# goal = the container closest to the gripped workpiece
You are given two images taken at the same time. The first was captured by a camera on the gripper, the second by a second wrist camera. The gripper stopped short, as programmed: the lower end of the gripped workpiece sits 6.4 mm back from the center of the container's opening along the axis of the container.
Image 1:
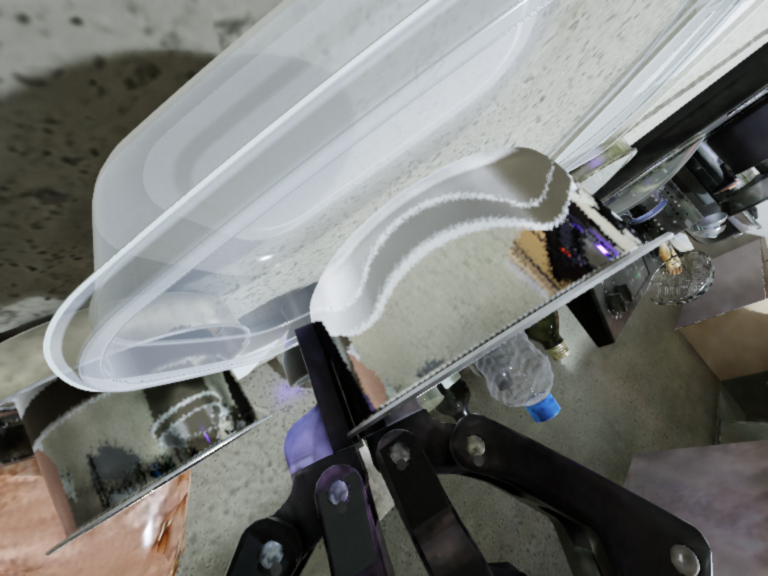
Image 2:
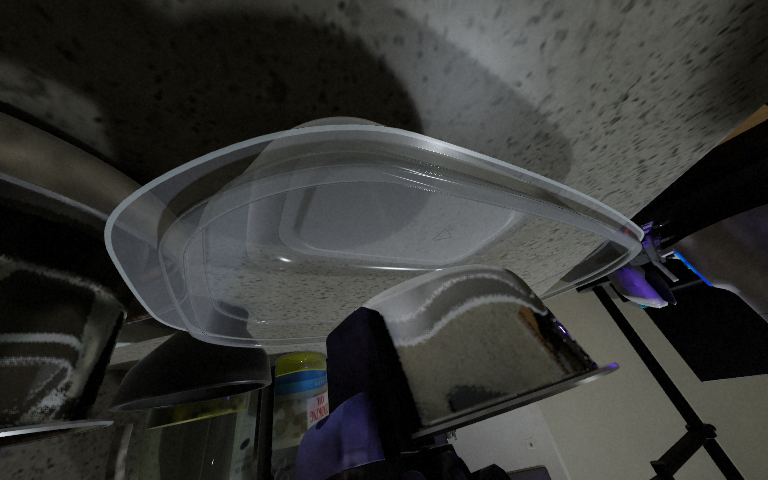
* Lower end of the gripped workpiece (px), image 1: (424, 248)
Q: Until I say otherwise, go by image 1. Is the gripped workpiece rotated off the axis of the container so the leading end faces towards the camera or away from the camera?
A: Away
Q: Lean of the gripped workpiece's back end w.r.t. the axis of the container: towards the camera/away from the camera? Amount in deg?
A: 9° towards
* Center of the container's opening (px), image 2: (438, 302)
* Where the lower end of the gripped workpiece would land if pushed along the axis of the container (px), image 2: (420, 303)
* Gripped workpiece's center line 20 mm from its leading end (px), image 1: (455, 292)
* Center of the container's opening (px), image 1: (442, 215)
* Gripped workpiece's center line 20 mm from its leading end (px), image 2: (440, 356)
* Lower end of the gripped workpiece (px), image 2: (423, 315)
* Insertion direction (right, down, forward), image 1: [-0.53, -0.83, 0.17]
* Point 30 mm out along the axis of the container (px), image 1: (490, 282)
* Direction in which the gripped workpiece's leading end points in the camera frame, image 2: [-0.27, -0.73, 0.62]
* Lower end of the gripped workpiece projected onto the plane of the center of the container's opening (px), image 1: (414, 234)
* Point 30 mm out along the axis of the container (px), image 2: (457, 363)
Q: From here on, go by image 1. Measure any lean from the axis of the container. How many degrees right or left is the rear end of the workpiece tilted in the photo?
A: 2° right.
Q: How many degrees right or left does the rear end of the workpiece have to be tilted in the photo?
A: 2° left.
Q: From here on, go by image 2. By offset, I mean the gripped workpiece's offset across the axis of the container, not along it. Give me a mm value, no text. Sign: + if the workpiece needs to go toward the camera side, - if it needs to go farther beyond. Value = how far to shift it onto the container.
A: -8.1
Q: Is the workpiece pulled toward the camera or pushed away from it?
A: pulled
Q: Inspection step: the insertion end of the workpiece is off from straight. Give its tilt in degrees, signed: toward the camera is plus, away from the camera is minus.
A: -6°
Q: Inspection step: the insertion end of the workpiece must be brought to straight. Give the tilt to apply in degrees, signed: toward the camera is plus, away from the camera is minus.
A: 6°
